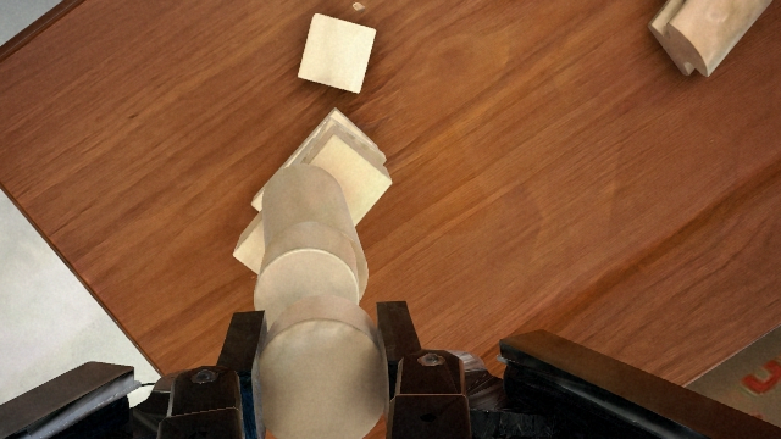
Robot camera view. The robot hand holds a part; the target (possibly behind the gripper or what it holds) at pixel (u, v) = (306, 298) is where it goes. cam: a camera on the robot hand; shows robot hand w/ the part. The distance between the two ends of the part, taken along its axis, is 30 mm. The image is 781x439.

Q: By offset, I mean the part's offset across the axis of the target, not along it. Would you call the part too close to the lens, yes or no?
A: No
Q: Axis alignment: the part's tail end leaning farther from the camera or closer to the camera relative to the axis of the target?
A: closer
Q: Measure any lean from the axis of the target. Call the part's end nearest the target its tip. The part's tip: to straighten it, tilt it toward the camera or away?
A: Toward, by 10°.
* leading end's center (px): (323, 352)
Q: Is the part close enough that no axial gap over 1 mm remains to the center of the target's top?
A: no
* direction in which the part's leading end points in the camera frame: [-0.08, -0.07, 0.99]
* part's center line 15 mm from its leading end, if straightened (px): (323, 378)
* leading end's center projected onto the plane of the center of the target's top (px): (324, 320)
